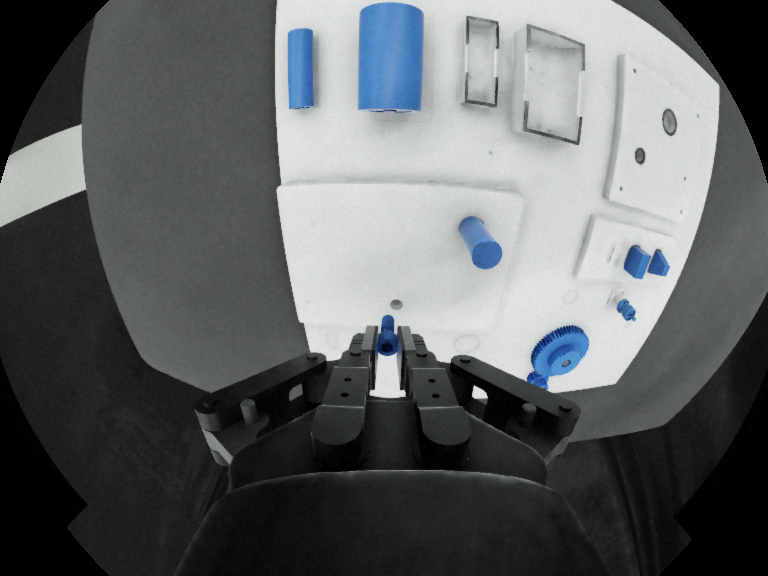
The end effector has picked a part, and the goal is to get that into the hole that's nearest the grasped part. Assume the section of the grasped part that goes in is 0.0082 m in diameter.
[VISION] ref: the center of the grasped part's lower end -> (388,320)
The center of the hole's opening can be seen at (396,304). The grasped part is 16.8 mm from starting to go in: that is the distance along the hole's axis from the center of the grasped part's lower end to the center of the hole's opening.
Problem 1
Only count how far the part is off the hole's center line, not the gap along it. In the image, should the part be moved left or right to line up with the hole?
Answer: Right

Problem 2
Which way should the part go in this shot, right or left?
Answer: It should go right.

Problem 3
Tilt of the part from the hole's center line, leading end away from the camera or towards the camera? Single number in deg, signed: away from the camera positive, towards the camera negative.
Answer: 6
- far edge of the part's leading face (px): (387,325)
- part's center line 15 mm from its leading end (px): (387,333)
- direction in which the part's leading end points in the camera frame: [0.03, -0.45, 0.89]
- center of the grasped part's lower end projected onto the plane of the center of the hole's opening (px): (389,304)
